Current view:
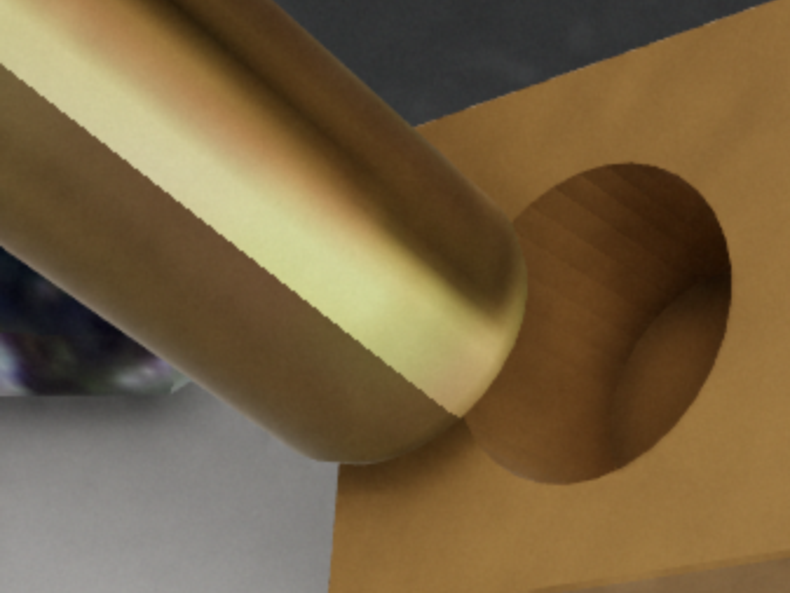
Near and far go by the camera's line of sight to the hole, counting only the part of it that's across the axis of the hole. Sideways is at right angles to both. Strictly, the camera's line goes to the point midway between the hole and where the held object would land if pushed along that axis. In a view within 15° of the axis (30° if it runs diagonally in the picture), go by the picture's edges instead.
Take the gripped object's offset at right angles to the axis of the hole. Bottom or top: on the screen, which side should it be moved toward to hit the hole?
top
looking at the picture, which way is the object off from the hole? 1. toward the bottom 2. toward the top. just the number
1
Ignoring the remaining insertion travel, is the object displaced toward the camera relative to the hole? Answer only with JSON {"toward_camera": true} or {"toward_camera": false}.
{"toward_camera": false}
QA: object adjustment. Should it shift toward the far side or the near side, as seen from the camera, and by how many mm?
Near side, 17.3 mm
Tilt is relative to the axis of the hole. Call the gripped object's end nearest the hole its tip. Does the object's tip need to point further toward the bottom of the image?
No
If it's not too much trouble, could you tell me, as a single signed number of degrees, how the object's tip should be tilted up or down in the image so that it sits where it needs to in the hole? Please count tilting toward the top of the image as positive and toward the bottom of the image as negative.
+10°
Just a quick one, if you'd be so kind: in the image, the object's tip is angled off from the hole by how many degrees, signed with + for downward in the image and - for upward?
+10°
